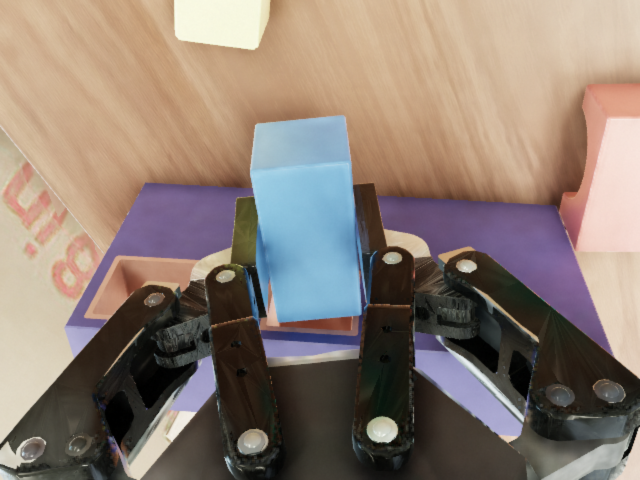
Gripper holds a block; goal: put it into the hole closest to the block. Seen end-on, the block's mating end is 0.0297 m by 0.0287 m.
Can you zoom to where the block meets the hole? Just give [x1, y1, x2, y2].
[180, 80, 490, 390]
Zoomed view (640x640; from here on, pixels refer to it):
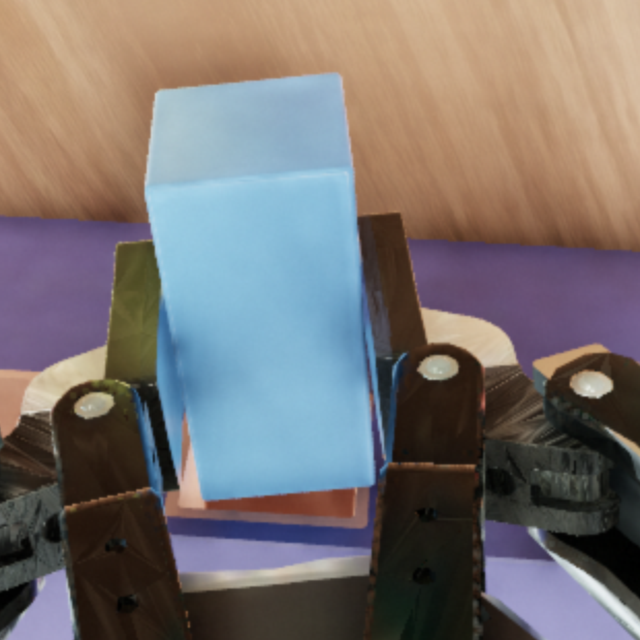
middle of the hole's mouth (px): (273, 450)
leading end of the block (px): (286, 435)
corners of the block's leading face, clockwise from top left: (205, 387), (363, 373), (376, 488), (201, 504)
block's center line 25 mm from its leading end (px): (271, 320)
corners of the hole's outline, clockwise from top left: (201, 389), (361, 399), (354, 519), (177, 507)
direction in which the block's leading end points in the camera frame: [0.09, 0.79, 0.61]
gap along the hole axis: 3 mm
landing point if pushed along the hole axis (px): (286, 450)
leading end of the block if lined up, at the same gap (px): (273, 435)
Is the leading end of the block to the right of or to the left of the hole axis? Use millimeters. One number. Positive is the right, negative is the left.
2
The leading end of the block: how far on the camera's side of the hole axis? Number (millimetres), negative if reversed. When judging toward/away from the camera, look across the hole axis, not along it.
0
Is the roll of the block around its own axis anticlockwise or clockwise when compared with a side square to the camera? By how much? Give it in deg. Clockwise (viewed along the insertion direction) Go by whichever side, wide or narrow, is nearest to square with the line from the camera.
clockwise, 3°
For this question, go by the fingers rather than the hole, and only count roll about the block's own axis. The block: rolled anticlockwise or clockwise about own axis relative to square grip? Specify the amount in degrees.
clockwise, 1°
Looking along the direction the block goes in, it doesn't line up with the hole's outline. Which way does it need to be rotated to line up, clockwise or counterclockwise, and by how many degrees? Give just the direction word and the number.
clockwise 6
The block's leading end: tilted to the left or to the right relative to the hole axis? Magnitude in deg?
right, 6°
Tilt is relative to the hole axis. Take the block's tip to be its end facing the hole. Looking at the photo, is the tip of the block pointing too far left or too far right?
It's pointing too far right.
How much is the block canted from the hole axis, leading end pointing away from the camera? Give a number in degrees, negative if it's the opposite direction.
0
